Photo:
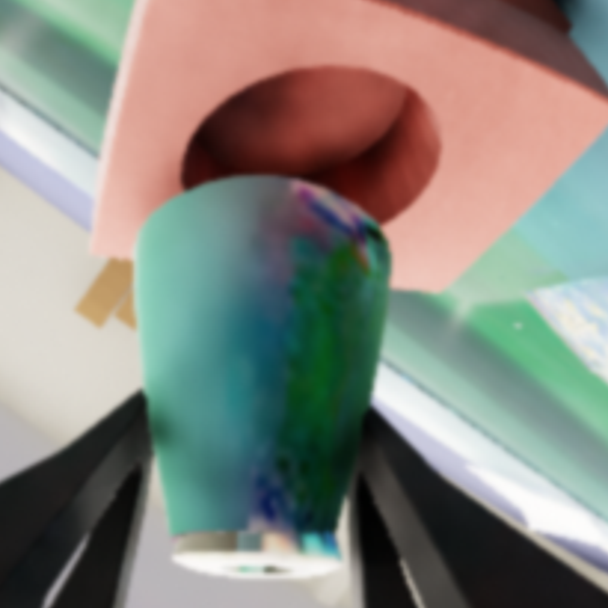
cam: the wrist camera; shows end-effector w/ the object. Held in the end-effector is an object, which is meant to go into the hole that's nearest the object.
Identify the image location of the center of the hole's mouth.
(315, 172)
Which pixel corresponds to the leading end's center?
(262, 260)
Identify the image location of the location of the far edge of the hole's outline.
(323, 247)
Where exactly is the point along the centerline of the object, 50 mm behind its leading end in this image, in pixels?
(253, 456)
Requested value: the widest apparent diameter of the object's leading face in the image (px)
239 px
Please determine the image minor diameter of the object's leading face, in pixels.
152 px
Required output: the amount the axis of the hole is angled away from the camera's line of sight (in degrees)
48°
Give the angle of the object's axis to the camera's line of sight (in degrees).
51°
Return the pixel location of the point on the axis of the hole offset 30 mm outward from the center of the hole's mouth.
(339, 277)
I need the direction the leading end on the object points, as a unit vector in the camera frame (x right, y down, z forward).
[0.06, -0.77, 0.64]
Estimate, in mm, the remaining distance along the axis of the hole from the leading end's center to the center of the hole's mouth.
13.8 mm
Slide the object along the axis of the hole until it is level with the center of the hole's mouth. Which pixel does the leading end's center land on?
(256, 216)
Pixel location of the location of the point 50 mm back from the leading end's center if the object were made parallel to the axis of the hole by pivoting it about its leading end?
(288, 461)
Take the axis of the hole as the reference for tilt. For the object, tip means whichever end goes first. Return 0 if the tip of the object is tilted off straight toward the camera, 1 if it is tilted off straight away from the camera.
1
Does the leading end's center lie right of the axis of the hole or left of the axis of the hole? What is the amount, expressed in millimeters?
left, 16.5 mm
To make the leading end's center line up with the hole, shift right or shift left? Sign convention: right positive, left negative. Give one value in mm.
16.5
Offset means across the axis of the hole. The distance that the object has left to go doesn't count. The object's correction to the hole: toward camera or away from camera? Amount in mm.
Toward camera, 12.6 mm.
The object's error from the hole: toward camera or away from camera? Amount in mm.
Away from camera, 12.6 mm.
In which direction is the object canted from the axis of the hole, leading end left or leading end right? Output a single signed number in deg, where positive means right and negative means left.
7
